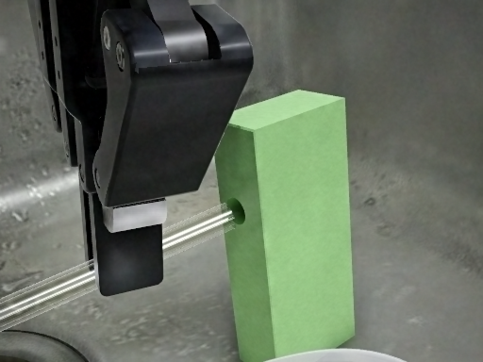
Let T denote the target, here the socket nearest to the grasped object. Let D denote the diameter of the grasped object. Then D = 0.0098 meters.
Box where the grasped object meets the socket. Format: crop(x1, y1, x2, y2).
crop(140, 160, 280, 300)
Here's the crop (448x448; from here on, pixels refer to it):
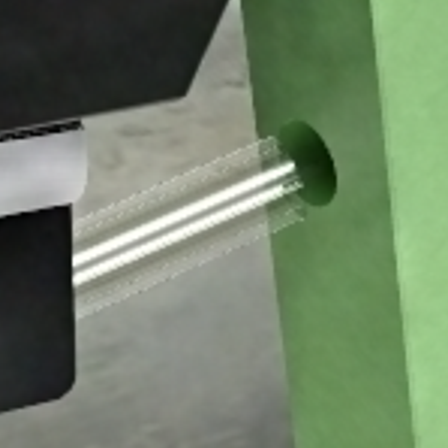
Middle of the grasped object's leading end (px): [289, 176]
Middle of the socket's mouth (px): [306, 163]
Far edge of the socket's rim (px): [284, 173]
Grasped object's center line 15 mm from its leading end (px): [167, 229]
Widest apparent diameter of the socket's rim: 93 px
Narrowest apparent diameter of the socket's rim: 50 px
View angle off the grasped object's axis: 75.2°
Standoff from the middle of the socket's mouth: 3 mm
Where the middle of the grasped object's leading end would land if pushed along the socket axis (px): [308, 168]
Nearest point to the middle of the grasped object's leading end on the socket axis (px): [287, 172]

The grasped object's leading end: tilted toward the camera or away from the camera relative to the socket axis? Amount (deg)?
Toward, 17.3°

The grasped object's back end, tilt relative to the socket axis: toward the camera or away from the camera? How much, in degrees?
Away, 17.3°
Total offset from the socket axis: 1 mm
